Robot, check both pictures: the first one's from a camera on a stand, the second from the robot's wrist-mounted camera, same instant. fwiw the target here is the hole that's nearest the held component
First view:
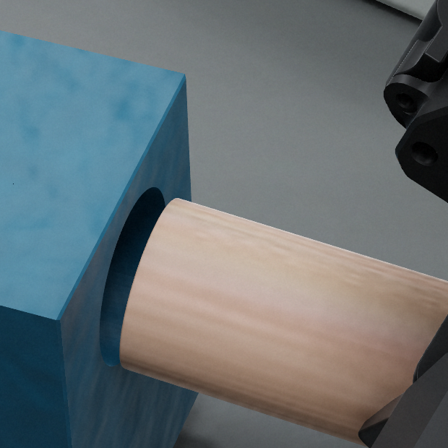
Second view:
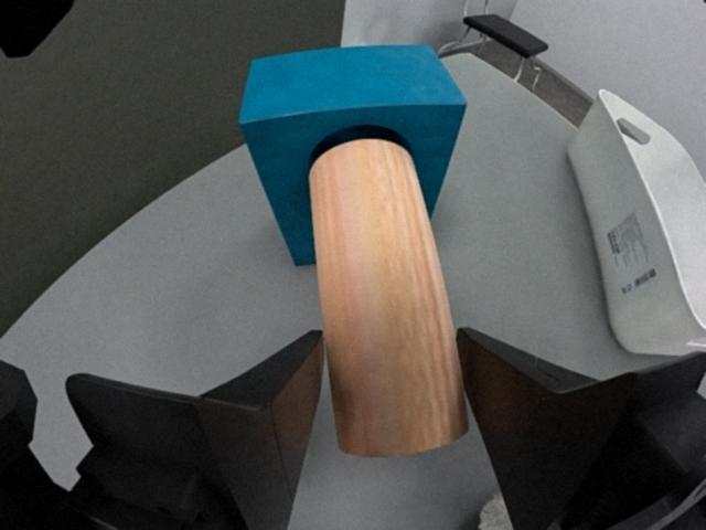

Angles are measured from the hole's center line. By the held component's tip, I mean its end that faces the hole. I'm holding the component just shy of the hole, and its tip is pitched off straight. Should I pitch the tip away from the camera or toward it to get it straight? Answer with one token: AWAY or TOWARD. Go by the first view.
AWAY

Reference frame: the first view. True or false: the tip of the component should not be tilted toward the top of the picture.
True
